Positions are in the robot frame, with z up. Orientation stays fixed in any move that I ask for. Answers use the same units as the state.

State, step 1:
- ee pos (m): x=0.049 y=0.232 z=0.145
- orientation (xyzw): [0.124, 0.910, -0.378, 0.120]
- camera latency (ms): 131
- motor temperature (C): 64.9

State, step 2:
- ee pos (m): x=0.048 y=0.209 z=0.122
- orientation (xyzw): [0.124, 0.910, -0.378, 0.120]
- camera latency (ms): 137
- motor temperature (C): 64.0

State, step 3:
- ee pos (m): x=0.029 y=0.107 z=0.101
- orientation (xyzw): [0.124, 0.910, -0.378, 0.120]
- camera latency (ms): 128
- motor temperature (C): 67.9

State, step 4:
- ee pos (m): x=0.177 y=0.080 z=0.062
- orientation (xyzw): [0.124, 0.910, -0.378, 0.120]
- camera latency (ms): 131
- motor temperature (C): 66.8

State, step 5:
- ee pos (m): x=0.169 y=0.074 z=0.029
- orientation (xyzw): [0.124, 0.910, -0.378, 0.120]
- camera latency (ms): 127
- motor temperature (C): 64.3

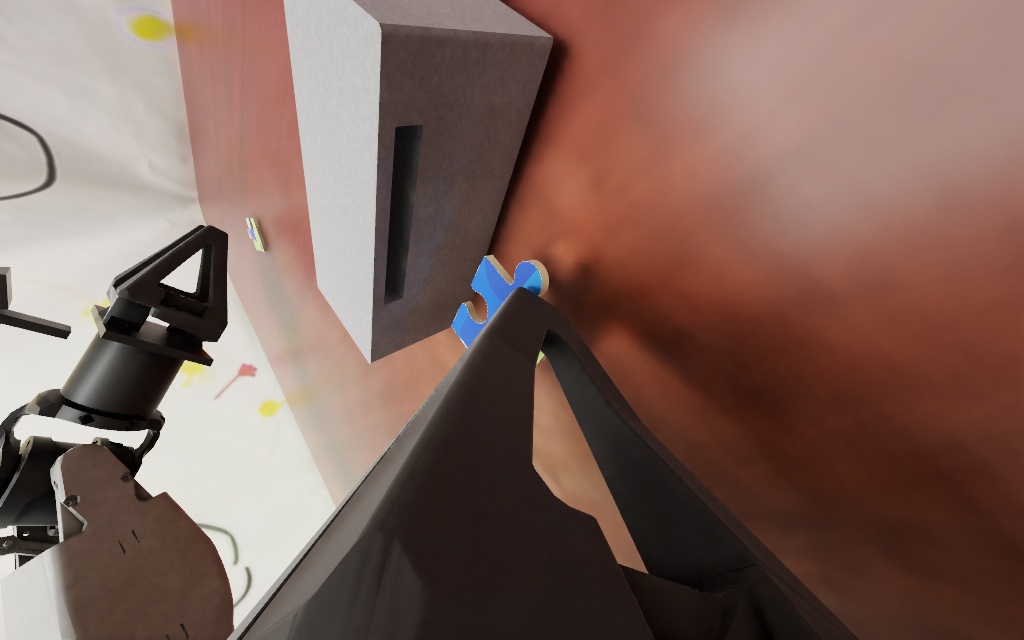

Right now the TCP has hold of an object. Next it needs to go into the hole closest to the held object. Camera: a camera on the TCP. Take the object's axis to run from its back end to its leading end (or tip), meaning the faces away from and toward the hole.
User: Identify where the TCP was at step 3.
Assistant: x=0.029 y=0.107 z=0.101
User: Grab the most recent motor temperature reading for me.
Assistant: 64.3 C
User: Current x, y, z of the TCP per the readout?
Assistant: x=0.169 y=0.074 z=0.029
